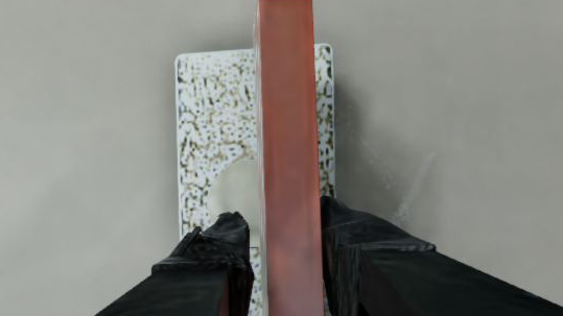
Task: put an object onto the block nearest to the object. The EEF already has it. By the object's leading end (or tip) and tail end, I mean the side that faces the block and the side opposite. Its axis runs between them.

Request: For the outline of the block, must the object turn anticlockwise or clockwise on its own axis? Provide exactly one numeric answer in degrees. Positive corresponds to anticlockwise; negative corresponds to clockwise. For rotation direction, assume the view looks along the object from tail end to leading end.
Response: -1
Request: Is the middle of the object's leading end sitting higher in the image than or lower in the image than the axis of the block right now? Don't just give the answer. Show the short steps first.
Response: Leading end at (281, 204), block at (256, 198)
Gap along the axis ≈ 17.8 mm
Pushed straight on, it lands at (276, 203)
Its miss has a component of 5.0 px toward the bottom of the picture
Scale that way ≈ 4.34 px/mm
Offset = 5.0 / 4.34 = 1.2 mm
Answer: Lower
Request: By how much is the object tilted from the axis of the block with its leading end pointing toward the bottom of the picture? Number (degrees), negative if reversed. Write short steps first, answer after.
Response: Leading end at (281, 204)
20 mm back along its center line: (290, 206)
If it were straight, that would be at (290, 205)
The difference has a component of 0.6 px toward the bottom of the picture
At about 5.57 px/mm, that's 0.6 / 5.57 = 0.1 mm
Its tail end leans asin(0.1 / 20) = 0° that way
Answer: 0
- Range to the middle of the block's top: 17.2 cm
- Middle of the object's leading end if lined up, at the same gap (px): (259, 198)
